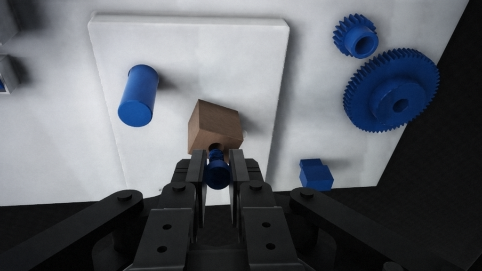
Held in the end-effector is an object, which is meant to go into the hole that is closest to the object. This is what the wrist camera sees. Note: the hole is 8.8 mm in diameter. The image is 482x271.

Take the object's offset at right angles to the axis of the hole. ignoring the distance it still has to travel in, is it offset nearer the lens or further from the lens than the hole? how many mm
further from the lens, 1.6 mm
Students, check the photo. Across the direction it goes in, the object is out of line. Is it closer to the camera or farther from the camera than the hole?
Farther
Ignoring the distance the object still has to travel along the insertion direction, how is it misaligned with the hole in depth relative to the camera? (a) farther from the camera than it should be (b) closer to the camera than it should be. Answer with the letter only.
a
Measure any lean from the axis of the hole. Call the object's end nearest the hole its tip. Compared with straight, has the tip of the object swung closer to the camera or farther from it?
farther
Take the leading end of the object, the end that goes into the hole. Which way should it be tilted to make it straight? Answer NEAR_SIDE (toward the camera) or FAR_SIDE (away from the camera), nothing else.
NEAR_SIDE
